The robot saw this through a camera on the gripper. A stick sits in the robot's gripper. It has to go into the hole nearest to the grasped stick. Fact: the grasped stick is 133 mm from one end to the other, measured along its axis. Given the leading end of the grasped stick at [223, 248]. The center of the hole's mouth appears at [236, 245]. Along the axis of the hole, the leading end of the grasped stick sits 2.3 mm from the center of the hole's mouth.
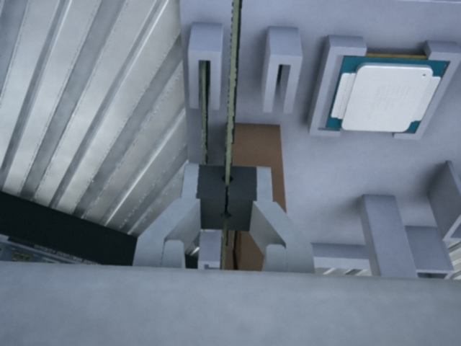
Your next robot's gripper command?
Move the stick 6.0 mm to the right and 3.9 mm away from the viewer. Then push it straight in.
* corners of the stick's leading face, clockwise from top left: [223, 221], [225, 221], [223, 278], [221, 278]
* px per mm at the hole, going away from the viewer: 1.8
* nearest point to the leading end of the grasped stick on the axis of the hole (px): [237, 242]
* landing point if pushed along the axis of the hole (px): [223, 251]
